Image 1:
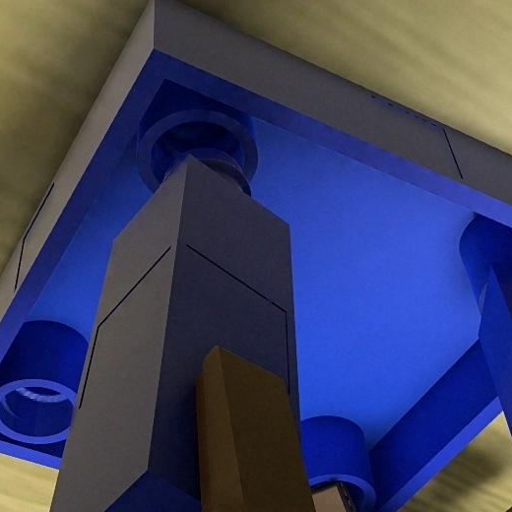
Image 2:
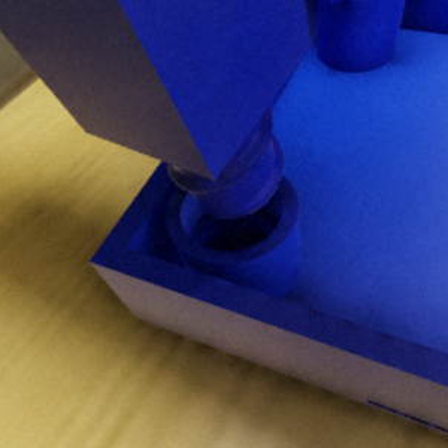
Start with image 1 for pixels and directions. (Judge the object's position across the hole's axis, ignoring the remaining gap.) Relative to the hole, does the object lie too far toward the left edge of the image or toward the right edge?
It lies too far toward the right edge.
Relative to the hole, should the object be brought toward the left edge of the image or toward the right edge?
It should be brought toward the left edge.
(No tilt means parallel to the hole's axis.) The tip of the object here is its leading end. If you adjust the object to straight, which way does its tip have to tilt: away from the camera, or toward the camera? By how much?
Toward the camera, 9 degrees
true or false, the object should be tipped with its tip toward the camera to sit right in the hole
true
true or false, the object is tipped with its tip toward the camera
false
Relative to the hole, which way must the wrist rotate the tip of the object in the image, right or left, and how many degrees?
Left, 4 degrees
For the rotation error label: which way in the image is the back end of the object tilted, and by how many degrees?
Left, 4°
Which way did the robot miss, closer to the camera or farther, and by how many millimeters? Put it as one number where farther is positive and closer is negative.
+2 mm
